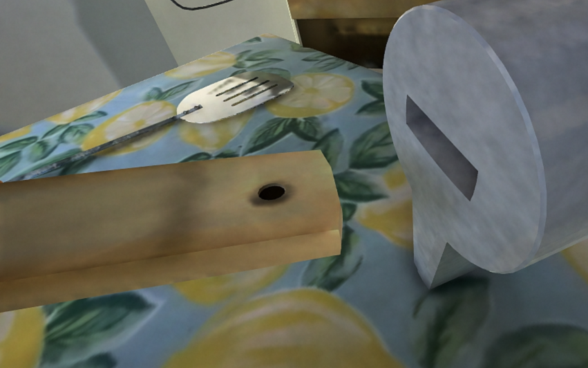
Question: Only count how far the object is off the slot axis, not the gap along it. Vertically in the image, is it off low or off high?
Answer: Low

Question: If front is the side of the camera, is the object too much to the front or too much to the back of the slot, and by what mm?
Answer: Too much to the front, 9.6 mm.

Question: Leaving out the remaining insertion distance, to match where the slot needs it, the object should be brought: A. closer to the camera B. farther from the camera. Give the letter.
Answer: B

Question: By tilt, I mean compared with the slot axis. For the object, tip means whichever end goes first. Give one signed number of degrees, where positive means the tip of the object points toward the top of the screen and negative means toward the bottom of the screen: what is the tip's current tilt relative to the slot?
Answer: -12

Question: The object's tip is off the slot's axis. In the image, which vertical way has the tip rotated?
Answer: Down

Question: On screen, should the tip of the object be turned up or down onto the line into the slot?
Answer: up
